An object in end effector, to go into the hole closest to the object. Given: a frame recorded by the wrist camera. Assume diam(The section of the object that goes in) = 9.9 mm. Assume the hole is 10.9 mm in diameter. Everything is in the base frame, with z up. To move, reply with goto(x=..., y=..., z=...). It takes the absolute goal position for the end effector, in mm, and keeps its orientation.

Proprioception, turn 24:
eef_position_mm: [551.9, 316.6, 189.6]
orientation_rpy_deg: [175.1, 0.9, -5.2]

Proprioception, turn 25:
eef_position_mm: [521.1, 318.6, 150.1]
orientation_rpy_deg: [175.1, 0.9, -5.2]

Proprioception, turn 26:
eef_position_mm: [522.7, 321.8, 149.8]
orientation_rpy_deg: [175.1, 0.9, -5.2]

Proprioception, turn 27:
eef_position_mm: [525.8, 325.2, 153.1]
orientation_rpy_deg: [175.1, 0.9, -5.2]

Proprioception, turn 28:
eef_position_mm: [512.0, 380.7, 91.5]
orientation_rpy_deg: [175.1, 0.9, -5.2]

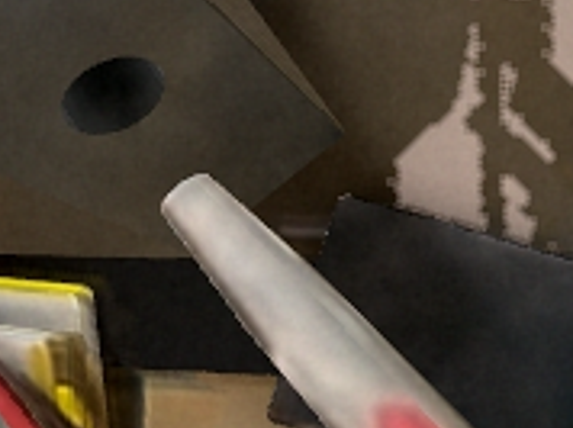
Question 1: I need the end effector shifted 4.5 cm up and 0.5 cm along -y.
goto(x=512.0, y=375.7, z=136.5)
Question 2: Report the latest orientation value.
[175.1, 0.9, -5.2]
